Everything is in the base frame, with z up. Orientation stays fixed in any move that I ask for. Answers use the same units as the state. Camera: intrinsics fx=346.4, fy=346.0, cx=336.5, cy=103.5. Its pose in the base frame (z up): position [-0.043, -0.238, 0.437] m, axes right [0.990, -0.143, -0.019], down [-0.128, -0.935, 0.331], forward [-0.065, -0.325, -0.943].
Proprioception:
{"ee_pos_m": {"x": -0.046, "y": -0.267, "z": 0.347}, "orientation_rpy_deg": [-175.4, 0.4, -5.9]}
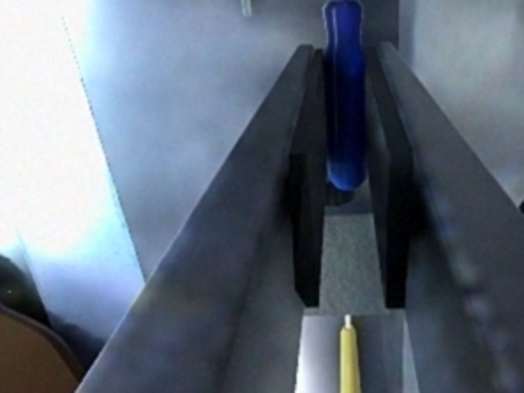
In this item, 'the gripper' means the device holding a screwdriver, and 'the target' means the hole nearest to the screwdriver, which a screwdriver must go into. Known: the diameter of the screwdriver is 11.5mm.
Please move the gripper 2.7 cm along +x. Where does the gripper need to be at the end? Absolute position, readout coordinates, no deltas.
{"x": -0.019, "y": -0.267, "z": 0.347}

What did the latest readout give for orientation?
[-175.4, 0.4, -5.9]
